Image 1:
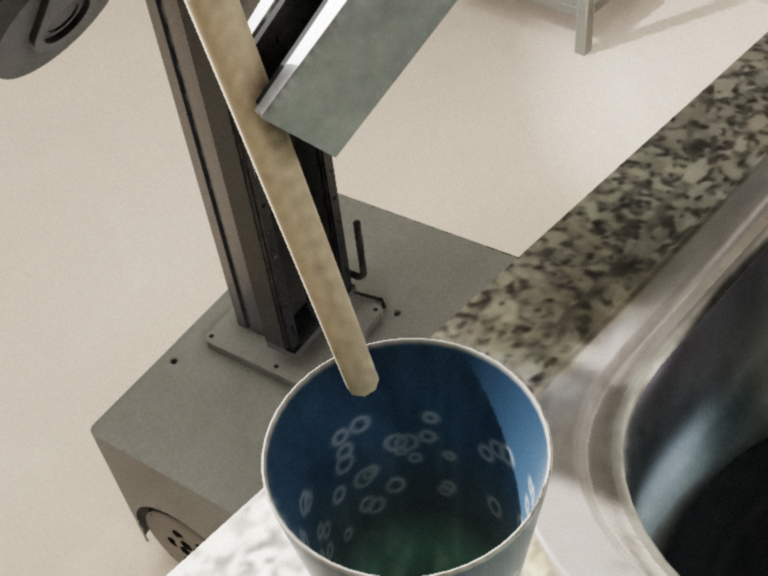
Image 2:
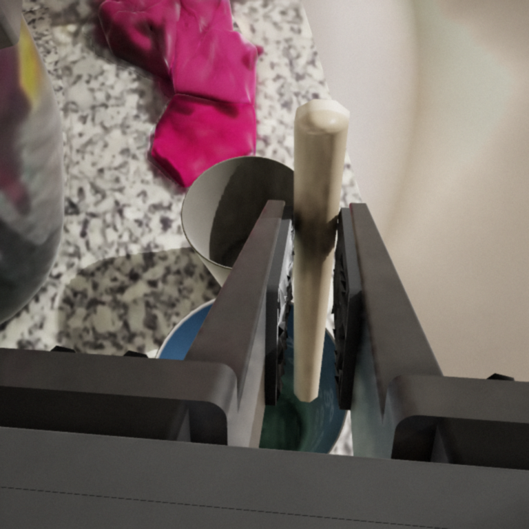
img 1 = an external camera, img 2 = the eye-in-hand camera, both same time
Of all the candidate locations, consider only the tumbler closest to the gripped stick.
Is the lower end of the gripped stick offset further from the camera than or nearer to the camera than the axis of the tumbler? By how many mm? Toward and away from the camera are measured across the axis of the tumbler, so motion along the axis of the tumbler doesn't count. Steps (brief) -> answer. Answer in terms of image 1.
Image 1: leading end at [362, 382], tumbler at [405, 446]
Image 2: leading end at [306, 390], tumbler at [248, 386]
Let g be the gap along the axis, d the offset away from image 1's camera, and s the offset to the right in image 1
s ≈ -10.6 mm
In image 1 it looks 21.8 mm out along the axis: 0.58 g + 0.81 d + 0.02 s = 21.8
In image 2 it looks -10.4 mm out along the axis: 0.22 g - 0.77 d - 0.6 s = -10.4
Solving: g = 5.4 mm, d = 23.3 mm
Final answer: Further, 23.3 mm
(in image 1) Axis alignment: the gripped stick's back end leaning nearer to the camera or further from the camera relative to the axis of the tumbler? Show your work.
Leading end at [362, 382]
50 mm back along its center line: [324, 285]
If it were straight, that would be at [344, 271]
The difference has a component of 9.2 px nearer to the camera
At about 2.46 px/mm, that's 9.2 / 2.46 = 3.7 mm
Its back end leans asin(3.7 / 50) = 4° that way, so its leading end points further from the camera
Final answer: Nearer
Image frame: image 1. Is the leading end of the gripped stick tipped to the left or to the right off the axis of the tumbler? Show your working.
Leading end at [362, 382]
50 mm back along its center line: [324, 285]
If it were straight, that would be at [344, 271]
The difference has a component of 22.1 px to the left
At about 3.52 px/mm, that's 22.1 / 3.52 = 6.3 mm
Its back end leans asin(6.3 / 50) = 7° that way, so its leading end points to the right
Final answer: Right
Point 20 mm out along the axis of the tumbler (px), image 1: [400, 406]
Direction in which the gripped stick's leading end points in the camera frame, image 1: [0.20, 0.62, 0.76]
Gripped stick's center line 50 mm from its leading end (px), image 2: [309, 339]
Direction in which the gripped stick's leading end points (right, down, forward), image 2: [0.05, 0.55, 0.83]
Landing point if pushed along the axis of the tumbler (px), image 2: [306, 392]
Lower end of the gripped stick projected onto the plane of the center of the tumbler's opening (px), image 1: [364, 392]
